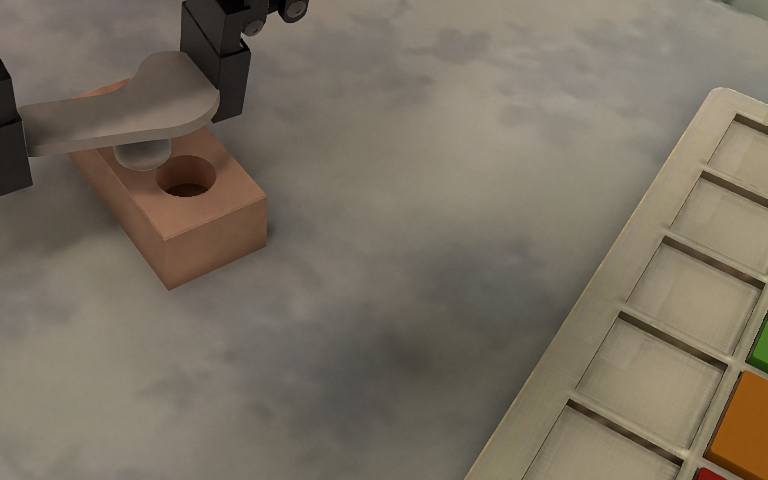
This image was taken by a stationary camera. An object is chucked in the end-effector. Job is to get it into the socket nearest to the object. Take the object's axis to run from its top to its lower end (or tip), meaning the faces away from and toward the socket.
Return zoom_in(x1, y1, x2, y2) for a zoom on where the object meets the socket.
zoom_in(10, 30, 260, 280)
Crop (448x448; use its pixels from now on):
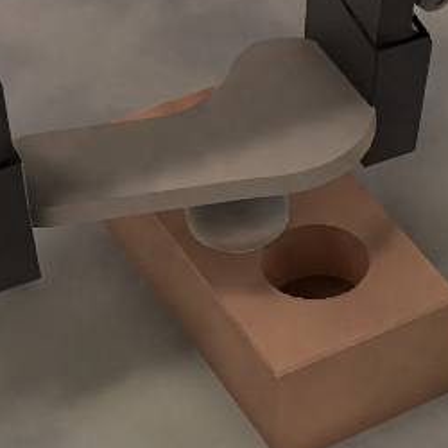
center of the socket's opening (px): (315, 261)
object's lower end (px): (240, 231)
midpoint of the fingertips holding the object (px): (179, 148)
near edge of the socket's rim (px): (319, 299)
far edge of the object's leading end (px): (238, 202)
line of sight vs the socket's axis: 46 deg
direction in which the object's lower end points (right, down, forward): [-0.08, 0.68, 0.73]
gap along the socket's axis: 8.9 mm
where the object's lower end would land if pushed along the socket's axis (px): (245, 281)
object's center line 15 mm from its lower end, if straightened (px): (231, 138)
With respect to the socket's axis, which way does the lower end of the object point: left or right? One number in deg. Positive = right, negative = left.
1
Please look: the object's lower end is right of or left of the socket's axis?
left
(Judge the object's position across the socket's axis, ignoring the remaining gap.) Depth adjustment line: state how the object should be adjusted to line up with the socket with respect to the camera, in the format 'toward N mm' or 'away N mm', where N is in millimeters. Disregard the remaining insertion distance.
away 3.0 mm
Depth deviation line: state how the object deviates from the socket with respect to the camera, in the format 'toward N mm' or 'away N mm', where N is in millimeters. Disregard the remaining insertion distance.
toward 3.0 mm
